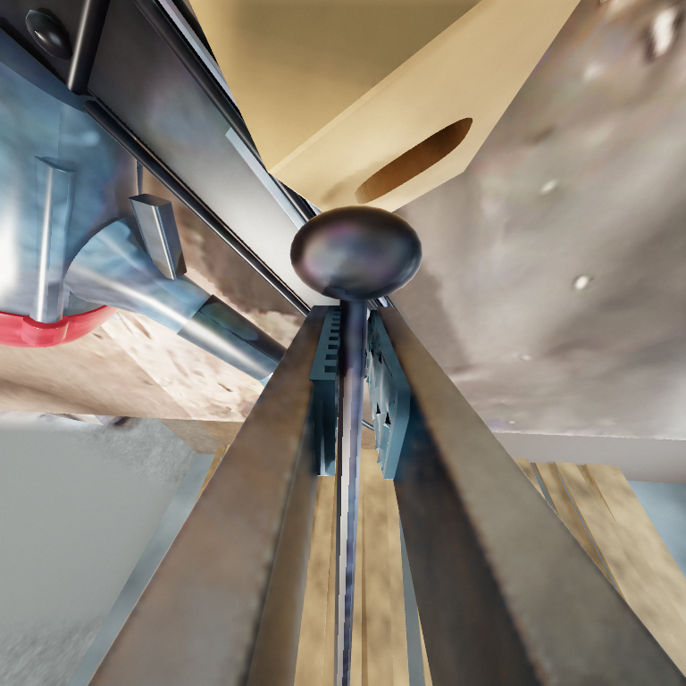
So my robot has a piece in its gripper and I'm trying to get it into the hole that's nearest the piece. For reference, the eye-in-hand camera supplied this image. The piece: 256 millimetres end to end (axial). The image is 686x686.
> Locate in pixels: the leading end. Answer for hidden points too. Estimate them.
(355, 211)
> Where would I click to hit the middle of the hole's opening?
(406, 168)
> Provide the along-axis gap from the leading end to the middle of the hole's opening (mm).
9.8 mm
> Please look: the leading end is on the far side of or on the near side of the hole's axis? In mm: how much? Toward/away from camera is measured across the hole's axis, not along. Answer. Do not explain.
Near side, 24.1 mm
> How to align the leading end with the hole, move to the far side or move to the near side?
Far side
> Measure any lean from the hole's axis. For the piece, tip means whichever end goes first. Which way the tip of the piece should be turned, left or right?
It should be turned to the left.
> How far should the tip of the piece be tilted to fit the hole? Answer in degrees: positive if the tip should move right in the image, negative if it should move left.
-24°
